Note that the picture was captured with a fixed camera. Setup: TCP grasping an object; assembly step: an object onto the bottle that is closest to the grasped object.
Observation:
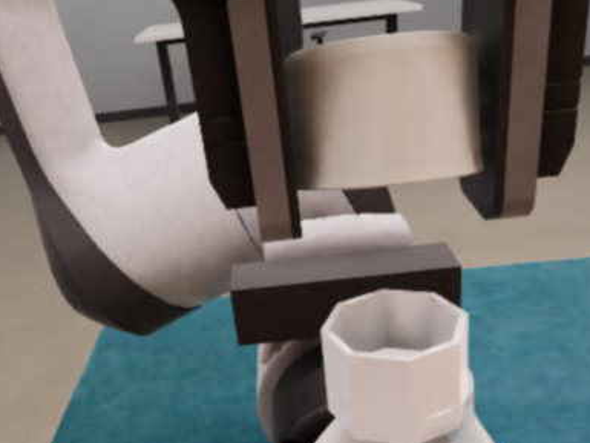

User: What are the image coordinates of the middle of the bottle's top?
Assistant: (394, 321)

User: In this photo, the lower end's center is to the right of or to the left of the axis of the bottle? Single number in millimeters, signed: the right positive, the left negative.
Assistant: -0.6

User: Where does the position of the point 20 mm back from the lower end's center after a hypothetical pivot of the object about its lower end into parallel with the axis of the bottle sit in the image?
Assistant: (379, 55)

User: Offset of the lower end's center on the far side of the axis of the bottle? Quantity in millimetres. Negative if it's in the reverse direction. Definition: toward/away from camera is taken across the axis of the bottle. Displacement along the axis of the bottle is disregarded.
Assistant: 5.0

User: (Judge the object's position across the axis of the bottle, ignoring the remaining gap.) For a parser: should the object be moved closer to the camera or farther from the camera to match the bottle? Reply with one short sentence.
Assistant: It should be moved closer to the camera.

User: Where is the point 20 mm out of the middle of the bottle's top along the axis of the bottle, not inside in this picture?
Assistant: (390, 216)

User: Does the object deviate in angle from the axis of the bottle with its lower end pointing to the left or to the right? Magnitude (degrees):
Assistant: right, 1.6°

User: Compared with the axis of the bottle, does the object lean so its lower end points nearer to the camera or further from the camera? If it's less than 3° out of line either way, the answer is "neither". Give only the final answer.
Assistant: nearer

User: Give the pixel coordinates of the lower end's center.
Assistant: (385, 178)

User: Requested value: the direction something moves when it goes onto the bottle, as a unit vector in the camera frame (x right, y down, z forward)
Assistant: [0.10, 0.89, 0.45]

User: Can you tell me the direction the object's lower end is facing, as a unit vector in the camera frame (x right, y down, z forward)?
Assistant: [0.10, 0.97, 0.23]

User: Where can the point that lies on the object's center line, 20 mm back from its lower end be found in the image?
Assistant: (376, 54)

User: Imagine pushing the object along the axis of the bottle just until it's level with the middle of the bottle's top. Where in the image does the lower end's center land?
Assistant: (390, 308)
